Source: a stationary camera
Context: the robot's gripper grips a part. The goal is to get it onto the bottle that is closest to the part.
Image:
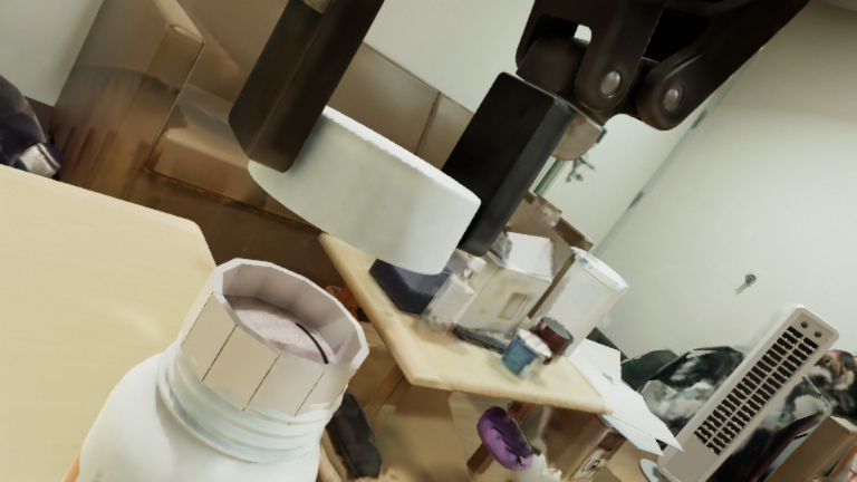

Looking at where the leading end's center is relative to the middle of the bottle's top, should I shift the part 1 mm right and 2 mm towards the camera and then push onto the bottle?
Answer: Not yet. That move goes the wrong way. Tilt the part's tail end 3 degrees right and 6 degrees towards the camera, pivoting on its leading end. Move the part 1 mm right and 2 mm away from the camera. Then push it straight on.
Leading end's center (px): (348, 217)
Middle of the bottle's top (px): (294, 311)
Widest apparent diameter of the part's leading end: 220 px
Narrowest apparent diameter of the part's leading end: 42 px
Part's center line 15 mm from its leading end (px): (384, 153)
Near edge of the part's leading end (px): (333, 237)
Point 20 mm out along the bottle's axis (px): (341, 238)
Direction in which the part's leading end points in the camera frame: [-0.50, 0.85, 0.16]
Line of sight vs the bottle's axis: 64 degrees
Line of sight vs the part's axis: 79 degrees
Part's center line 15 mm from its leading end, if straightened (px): (387, 156)
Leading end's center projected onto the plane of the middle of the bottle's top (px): (287, 312)
